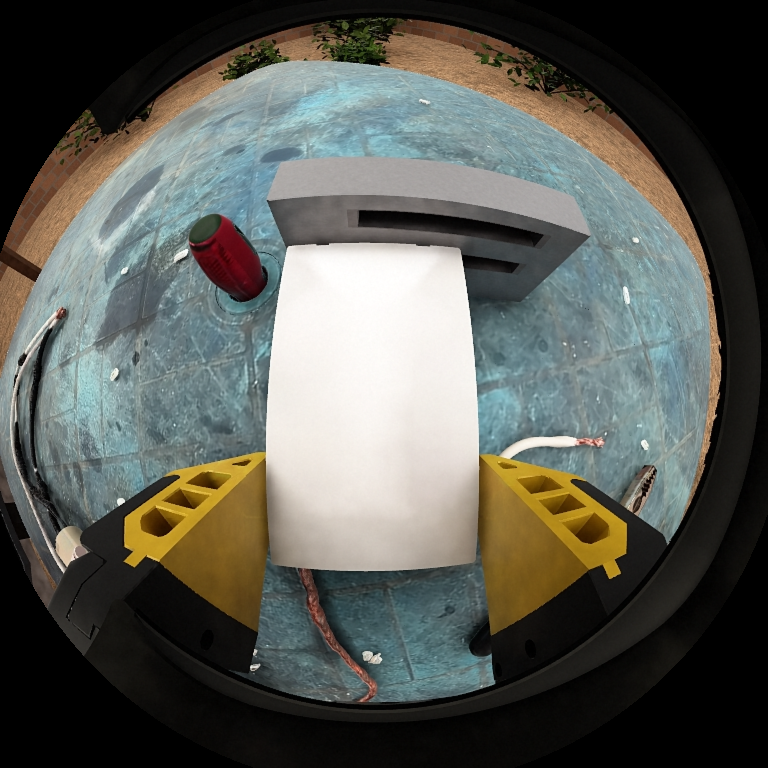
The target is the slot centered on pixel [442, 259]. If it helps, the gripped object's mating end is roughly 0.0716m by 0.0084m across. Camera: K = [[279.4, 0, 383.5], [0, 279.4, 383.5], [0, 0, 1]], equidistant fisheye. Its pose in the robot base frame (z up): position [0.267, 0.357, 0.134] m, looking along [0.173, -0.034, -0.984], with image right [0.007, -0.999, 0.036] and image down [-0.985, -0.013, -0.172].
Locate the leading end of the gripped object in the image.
(373, 247)
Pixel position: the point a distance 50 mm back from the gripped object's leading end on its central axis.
(372, 362)
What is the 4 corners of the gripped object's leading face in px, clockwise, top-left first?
(287, 245), (459, 246), (455, 256), (291, 256)
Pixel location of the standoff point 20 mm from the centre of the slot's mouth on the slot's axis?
(446, 298)
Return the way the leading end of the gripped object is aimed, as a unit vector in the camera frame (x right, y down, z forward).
[-0.01, -0.98, 0.20]
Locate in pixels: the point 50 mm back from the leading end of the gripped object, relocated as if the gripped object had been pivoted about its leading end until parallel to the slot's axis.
(370, 363)
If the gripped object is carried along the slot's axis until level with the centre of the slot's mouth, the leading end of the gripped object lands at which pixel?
(373, 247)
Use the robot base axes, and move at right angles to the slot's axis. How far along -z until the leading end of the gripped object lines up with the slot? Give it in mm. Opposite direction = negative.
6.0
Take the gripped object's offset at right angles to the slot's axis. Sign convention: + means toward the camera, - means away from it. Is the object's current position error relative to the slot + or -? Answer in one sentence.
The error is +.
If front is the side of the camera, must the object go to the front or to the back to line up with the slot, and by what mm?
To the back, 10.2 mm.
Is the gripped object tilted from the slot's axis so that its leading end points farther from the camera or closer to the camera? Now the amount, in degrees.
Farther, 1°
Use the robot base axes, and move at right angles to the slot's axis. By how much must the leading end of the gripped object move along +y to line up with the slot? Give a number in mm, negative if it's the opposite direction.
-30.4
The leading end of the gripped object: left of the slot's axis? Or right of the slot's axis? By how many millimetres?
Left, 29.3 mm
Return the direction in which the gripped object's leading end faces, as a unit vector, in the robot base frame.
[1.00, 0.01, -0.03]
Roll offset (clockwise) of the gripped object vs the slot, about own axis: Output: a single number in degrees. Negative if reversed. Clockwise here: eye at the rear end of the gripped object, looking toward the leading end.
-1
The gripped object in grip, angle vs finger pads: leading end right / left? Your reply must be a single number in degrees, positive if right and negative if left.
-1
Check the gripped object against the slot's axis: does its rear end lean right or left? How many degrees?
Right, 1°
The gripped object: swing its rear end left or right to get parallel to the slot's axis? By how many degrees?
Left, 1°
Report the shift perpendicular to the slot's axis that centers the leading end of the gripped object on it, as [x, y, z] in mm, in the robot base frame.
[0.0, -30.4, -6.0]
